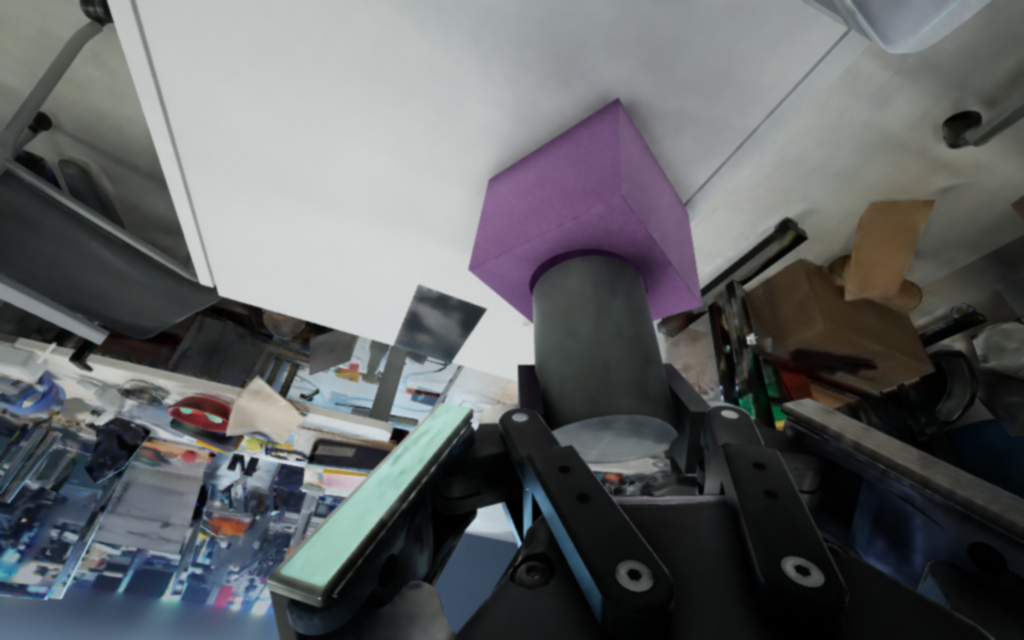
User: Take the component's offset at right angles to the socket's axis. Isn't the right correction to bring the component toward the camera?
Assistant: No

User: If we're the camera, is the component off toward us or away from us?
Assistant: toward us

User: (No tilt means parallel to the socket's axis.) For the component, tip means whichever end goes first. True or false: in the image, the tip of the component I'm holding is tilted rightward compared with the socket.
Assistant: False
